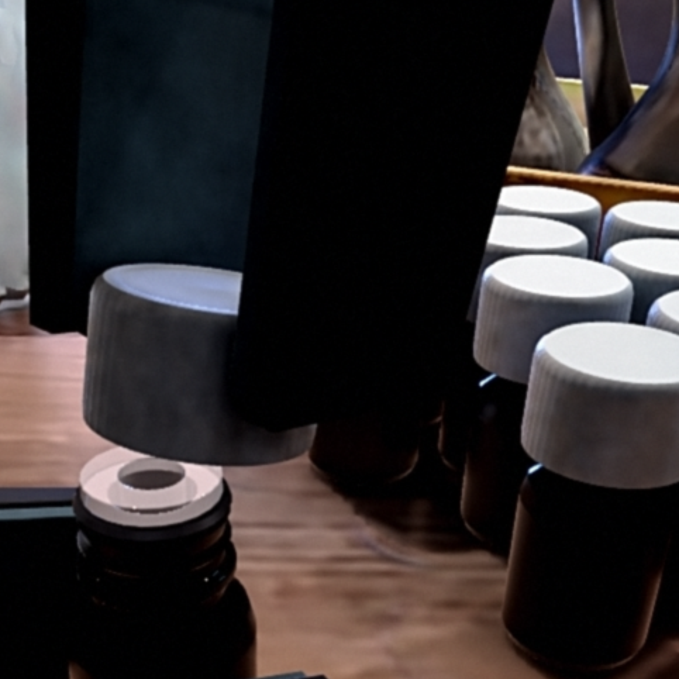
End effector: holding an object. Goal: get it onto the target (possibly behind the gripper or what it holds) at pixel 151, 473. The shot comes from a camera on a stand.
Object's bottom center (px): x=200, y=424
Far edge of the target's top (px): x=151, y=441
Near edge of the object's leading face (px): x=207, y=466
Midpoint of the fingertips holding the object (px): x=237, y=352
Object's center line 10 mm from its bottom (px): x=208, y=341
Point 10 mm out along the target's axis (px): x=146, y=396
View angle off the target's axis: 62°
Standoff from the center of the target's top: 5.7 mm
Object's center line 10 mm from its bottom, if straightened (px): x=196, y=343
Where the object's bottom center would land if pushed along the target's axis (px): x=201, y=466

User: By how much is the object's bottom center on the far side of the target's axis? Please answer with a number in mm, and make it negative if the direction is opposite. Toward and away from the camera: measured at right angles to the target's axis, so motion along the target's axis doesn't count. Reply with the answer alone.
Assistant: +1.1

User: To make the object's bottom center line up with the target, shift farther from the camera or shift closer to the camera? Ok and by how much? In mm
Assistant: 1.1 mm closer

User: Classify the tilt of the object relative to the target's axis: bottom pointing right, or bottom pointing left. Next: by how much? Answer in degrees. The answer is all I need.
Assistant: 8° left

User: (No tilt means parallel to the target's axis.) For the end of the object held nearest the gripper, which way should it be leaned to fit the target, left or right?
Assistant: left

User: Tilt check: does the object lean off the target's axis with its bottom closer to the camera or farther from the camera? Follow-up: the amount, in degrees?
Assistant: 7° closer

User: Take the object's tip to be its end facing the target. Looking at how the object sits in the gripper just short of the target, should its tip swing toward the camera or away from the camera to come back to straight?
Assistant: Its tip should swing 7° away from the camera.
